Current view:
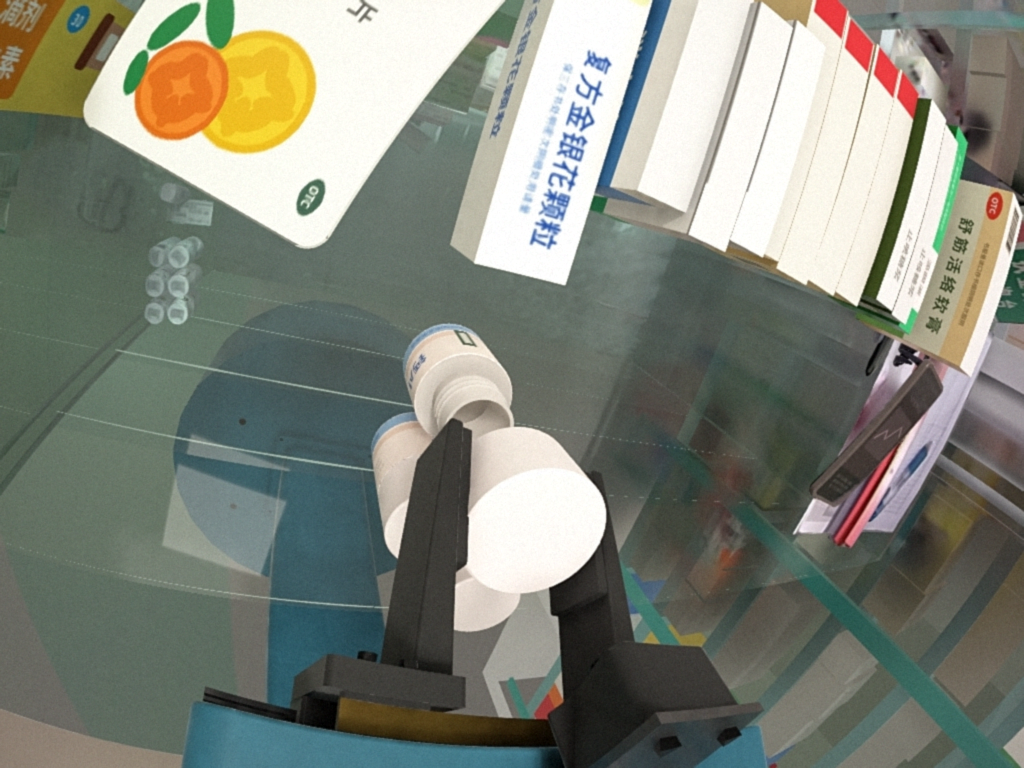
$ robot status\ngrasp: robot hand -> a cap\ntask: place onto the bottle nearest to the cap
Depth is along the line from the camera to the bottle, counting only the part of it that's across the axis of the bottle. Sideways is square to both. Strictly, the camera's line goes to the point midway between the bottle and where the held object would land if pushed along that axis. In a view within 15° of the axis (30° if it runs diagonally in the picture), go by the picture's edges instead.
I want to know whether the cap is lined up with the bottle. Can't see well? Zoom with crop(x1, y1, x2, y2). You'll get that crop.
crop(350, 360, 630, 640)
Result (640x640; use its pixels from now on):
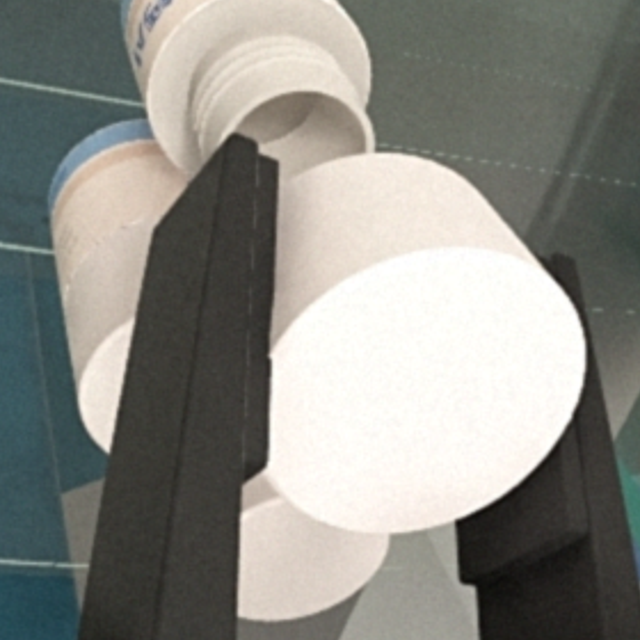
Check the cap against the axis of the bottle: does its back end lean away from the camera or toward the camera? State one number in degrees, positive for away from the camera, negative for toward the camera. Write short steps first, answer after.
If it were straight, the cap would be seen about 41° from end-on
It's seen about 35° from end-on
Its back end leans 41 - 35 = 6° toward the camera, so its leading end points away from the camera
So: -6
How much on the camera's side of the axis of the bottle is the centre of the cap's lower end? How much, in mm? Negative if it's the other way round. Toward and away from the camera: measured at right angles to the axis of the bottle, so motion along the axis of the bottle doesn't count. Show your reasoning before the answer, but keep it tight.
Leading end at (362, 291), bottle at (296, 157)
Gap along the axis ≈ 35.3 mm
Pushed straight on, it lands at (293, 162)
Its miss has a component of 3.0 px away from the camera
Scale that way ≈ 5.31 px/mm
Offset = 3.0 / 5.31 = 0.6 mm
So: -0.6
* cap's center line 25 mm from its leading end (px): (422, 399)
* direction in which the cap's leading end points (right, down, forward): [-0.28, -0.32, 0.90]
